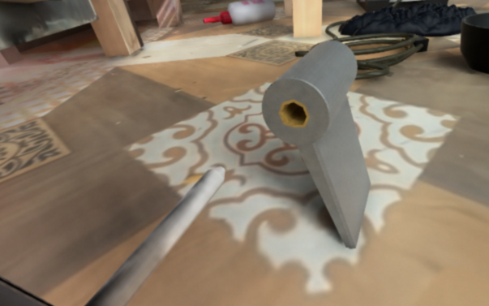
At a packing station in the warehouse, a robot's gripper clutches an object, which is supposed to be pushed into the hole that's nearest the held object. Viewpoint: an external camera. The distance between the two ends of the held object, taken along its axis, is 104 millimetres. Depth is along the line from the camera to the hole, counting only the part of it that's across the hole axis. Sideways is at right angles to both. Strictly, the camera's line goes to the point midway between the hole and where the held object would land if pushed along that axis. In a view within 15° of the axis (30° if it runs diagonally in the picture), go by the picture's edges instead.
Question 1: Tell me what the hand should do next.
Swing the object's rear end 2° left, pivoting on its leading end. Shift the object 5.4 mm right and 8.5 mm toward the camera. Then push it straight in.
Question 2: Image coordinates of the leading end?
[222, 169]
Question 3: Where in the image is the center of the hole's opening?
[293, 115]
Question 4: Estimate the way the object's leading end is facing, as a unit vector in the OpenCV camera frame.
[0.39, -0.65, 0.65]
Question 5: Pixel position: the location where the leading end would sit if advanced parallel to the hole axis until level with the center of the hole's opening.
[268, 119]
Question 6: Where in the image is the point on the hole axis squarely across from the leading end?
[252, 167]
